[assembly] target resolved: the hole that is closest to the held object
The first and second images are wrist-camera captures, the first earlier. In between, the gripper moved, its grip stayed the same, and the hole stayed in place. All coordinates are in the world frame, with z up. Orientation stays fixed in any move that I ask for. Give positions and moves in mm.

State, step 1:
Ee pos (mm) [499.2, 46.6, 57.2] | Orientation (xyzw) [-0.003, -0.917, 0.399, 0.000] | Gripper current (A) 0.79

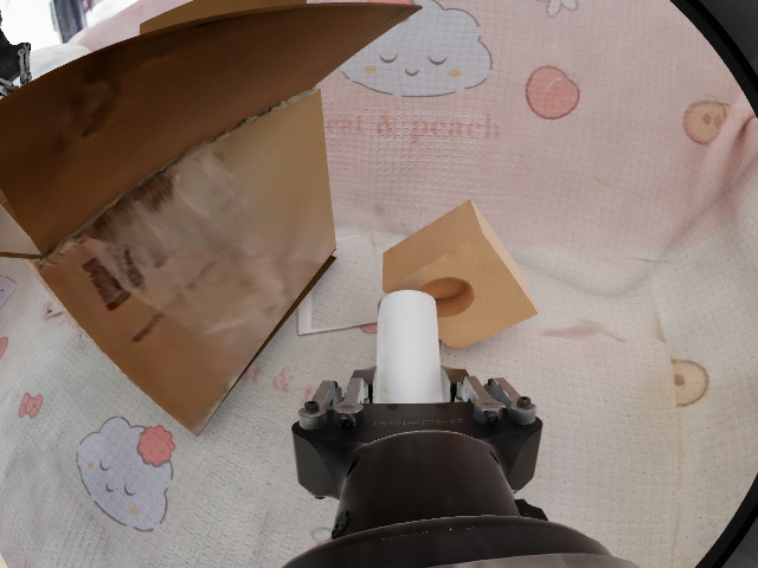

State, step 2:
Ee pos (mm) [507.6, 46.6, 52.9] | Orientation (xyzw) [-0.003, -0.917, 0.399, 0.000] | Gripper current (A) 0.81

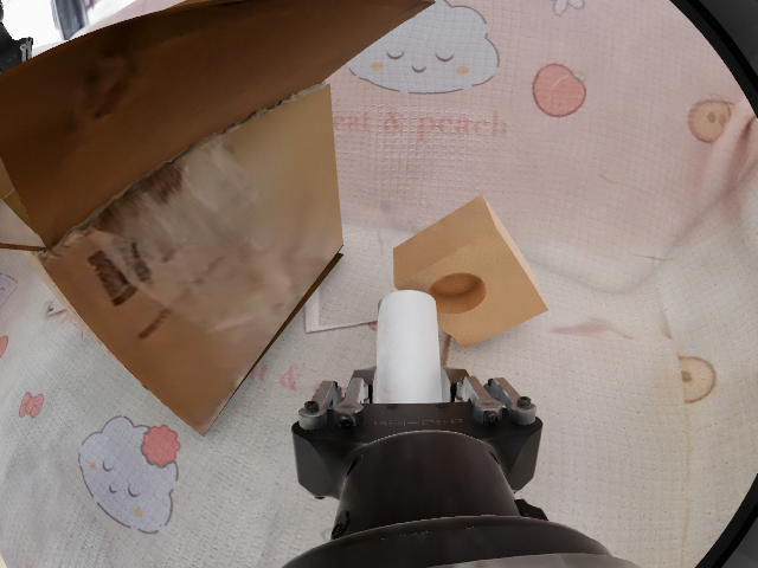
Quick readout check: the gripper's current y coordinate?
46.6
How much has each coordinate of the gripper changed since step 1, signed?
[8.4, 0.0, -4.3]
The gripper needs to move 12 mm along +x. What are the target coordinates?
[519.6, 46.6, 52.9]
